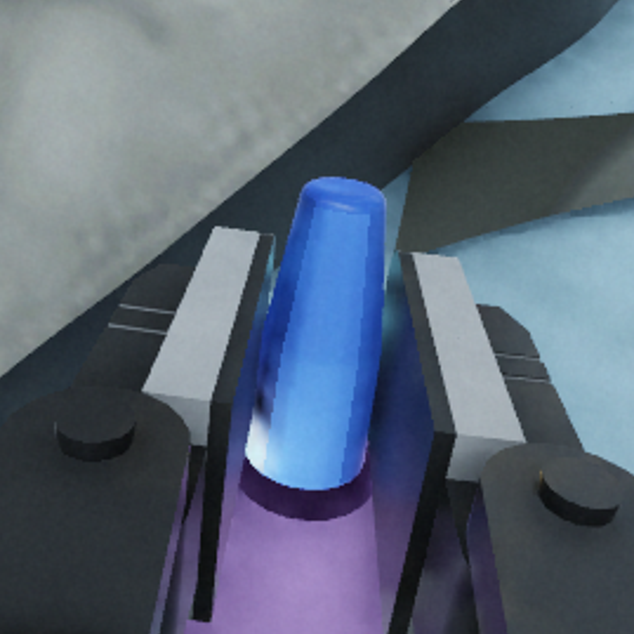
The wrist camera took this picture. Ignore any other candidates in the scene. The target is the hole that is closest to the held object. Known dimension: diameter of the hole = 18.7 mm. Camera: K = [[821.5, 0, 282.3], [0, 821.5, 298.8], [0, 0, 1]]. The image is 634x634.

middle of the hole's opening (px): [304, 463]
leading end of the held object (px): [304, 454]
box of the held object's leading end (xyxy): [244, 420, 363, 492]
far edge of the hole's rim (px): [312, 415]
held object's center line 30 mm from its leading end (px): [340, 219]
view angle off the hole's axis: 46°
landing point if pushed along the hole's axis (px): [299, 477]

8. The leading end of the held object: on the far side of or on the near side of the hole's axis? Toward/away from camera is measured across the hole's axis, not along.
near side

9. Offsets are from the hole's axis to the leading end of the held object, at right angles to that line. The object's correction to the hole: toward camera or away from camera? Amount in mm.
Away from camera, 2.6 mm.

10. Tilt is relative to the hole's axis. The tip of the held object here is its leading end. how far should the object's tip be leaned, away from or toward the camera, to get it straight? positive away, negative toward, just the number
+8°
